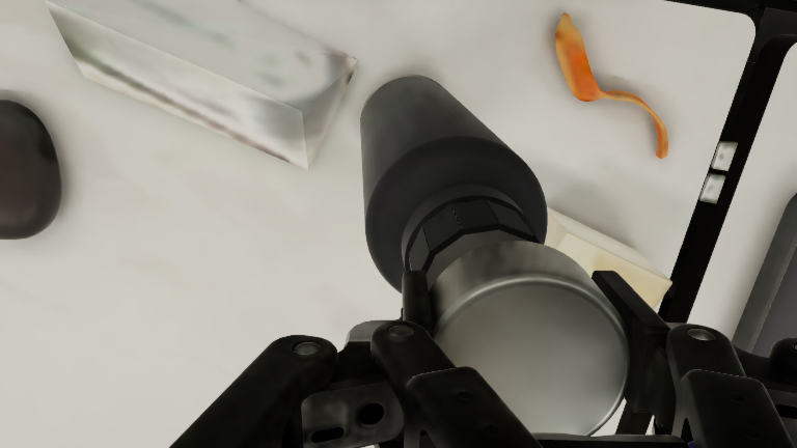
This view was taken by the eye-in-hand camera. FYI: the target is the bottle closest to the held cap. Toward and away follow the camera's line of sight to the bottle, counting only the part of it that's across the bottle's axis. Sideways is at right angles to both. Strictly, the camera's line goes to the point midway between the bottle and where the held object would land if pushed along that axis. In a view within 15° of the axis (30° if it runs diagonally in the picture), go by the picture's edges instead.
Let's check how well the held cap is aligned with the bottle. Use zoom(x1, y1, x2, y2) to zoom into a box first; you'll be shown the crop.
zoom(340, 130, 640, 430)
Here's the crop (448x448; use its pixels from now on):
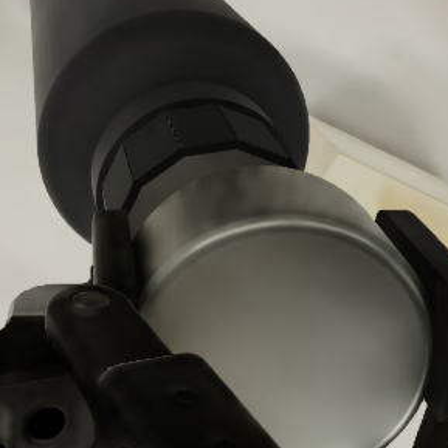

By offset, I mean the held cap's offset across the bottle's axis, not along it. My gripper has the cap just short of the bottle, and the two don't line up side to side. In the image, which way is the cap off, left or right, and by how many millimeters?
Right, 2 mm

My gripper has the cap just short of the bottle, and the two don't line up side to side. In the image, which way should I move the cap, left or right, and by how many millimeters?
Left, 2 mm

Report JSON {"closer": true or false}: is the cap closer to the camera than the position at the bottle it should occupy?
{"closer": false}

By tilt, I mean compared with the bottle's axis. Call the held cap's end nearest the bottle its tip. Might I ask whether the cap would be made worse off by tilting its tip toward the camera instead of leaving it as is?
No

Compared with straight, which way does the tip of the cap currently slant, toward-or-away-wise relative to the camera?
Away from the camera

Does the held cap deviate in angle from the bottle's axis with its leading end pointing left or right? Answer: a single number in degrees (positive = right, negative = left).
+4

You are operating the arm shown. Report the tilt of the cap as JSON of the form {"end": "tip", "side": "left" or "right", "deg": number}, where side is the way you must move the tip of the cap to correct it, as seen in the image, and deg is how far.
{"end": "tip", "side": "left", "deg": 4}

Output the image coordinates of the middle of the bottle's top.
(218, 240)

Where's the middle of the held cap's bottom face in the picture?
(255, 293)

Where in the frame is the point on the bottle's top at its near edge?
(175, 151)

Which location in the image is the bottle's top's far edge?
(258, 321)

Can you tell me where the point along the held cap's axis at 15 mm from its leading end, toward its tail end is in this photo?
(269, 333)

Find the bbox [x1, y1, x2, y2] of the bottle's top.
[112, 141, 322, 331]

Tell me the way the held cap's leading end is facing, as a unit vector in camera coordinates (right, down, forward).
[0.03, -0.29, 0.96]

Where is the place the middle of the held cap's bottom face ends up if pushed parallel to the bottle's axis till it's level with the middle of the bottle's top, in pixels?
(231, 246)

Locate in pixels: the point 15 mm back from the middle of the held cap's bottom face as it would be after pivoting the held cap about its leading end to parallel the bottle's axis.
(278, 339)

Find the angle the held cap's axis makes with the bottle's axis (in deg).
7°
